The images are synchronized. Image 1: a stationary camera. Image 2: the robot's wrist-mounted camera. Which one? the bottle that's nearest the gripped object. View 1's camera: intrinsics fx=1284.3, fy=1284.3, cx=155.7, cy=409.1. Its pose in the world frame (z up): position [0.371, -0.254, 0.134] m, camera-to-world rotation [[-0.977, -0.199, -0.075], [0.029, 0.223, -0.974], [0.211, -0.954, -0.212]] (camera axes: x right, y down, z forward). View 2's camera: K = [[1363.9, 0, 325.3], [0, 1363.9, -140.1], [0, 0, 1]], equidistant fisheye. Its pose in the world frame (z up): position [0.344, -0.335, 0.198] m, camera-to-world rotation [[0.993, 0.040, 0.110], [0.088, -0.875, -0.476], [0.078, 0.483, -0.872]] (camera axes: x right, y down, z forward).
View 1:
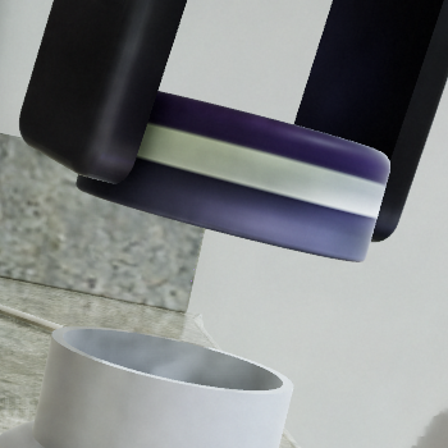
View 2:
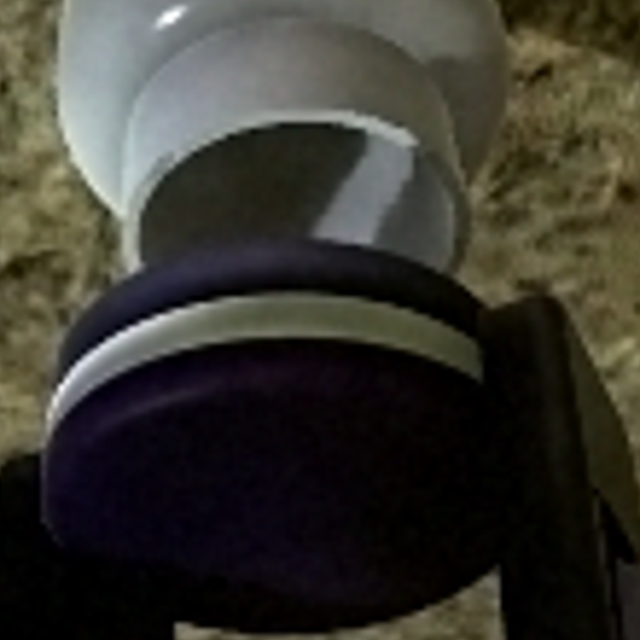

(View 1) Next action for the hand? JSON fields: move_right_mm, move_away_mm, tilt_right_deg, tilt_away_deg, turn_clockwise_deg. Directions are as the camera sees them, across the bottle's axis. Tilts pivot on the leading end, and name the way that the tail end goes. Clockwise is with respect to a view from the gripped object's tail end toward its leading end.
{"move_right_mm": -2.2, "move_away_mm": 0.1, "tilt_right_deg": -2, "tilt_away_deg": -1, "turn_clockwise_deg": 0}
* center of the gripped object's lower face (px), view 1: (219, 224)
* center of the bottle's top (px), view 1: (173, 358)
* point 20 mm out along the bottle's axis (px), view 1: (205, 215)
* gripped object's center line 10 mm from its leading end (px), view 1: (238, 151)
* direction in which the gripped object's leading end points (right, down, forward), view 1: [-0.25, 0.95, 0.19]
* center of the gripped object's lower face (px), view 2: (285, 393)
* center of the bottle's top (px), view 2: (297, 243)
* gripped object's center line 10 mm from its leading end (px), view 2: (288, 487)
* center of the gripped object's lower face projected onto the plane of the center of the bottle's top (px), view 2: (274, 240)
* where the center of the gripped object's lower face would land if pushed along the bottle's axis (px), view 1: (188, 361)

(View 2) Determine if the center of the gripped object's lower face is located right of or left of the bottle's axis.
left

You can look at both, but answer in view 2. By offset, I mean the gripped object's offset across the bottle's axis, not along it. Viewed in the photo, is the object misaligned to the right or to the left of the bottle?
Left

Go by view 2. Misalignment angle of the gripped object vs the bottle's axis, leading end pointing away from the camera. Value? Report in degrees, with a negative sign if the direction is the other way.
-1
